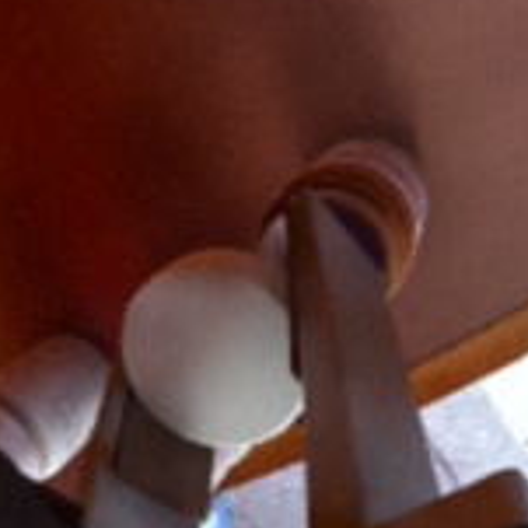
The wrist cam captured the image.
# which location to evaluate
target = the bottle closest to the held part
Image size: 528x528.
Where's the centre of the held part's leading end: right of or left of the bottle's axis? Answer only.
Left
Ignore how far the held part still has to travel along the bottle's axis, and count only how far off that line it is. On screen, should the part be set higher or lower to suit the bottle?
higher
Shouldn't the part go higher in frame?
Yes
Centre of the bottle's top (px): [319, 268]
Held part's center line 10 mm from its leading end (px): [212, 360]
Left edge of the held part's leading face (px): [142, 325]
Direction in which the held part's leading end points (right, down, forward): [0.35, -0.19, 0.92]
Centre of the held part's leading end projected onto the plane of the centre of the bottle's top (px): [265, 296]
